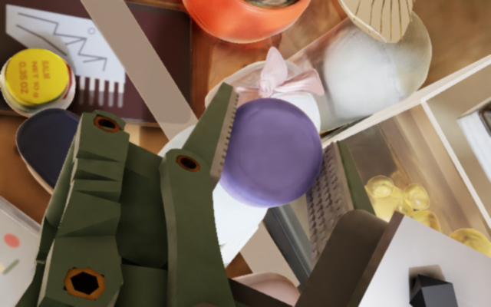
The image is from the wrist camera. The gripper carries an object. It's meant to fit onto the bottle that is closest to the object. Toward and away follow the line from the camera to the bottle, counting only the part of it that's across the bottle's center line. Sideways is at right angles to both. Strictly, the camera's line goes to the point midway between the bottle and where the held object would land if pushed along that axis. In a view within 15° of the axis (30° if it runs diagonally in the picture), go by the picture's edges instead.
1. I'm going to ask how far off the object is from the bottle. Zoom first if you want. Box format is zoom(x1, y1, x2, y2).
zoom(160, 80, 340, 260)
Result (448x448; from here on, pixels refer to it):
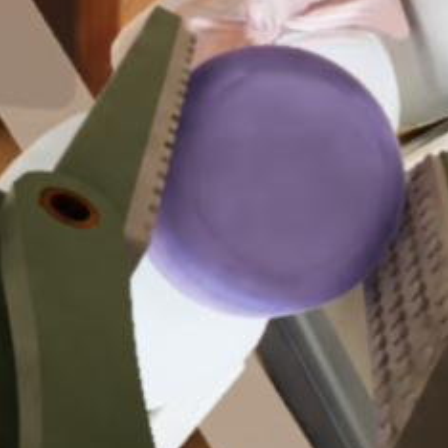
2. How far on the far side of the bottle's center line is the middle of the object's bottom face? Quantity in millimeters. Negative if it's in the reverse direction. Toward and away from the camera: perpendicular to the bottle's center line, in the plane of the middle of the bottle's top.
-4.3
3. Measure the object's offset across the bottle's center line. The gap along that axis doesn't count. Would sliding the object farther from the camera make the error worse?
No
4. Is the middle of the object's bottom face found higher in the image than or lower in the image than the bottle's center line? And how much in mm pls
Lower, 0.3 mm
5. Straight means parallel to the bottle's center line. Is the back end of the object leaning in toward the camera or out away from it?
toward
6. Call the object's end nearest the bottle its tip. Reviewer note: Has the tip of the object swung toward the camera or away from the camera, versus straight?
The tip has swung 6.8° away from the camera.
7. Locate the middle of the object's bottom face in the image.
(253, 189)
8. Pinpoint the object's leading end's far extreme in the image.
(355, 131)
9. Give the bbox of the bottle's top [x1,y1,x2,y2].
[113, 114, 303, 311]
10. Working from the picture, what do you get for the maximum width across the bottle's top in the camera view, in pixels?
203 px
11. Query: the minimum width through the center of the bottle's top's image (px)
185 px
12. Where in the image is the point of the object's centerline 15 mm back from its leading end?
(281, 173)
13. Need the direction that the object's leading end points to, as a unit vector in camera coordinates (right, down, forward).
[-0.25, 0.17, 0.95]
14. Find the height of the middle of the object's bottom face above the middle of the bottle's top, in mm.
28.8 mm
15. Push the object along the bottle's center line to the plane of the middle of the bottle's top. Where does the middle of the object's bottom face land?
(193, 223)
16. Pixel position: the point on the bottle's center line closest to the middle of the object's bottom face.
(272, 176)
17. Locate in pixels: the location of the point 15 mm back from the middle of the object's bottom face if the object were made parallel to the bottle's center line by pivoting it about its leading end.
(290, 168)
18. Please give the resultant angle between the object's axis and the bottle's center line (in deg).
6.8°
